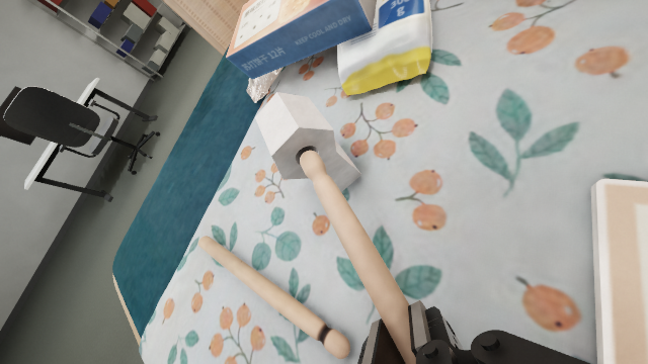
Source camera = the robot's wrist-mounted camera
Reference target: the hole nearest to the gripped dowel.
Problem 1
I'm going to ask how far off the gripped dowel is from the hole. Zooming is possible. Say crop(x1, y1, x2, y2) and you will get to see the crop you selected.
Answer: crop(270, 120, 380, 230)
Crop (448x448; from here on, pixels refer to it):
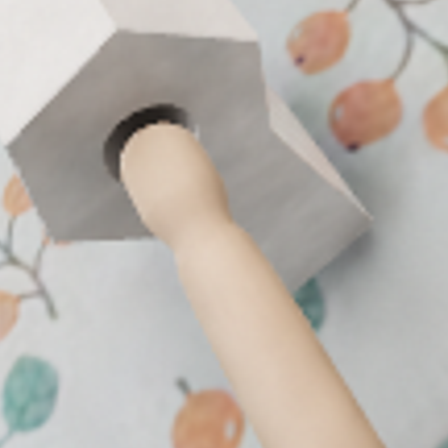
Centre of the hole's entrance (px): (151, 146)
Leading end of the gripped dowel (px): (145, 133)
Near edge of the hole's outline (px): (131, 113)
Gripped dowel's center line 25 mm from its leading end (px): (210, 248)
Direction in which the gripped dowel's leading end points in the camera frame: [-0.46, -0.81, 0.37]
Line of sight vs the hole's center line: 45°
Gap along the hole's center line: 4.7 mm
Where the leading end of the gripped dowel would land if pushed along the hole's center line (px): (135, 117)
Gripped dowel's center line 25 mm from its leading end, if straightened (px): (201, 230)
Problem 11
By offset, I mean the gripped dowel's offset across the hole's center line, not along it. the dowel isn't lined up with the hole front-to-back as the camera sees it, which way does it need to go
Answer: back, away from the camera
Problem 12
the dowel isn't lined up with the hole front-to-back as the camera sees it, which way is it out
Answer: forward, toward the camera
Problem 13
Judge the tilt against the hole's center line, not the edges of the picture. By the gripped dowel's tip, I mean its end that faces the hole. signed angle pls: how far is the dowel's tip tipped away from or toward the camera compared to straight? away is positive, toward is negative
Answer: -15°
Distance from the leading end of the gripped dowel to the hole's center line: 8.4 mm
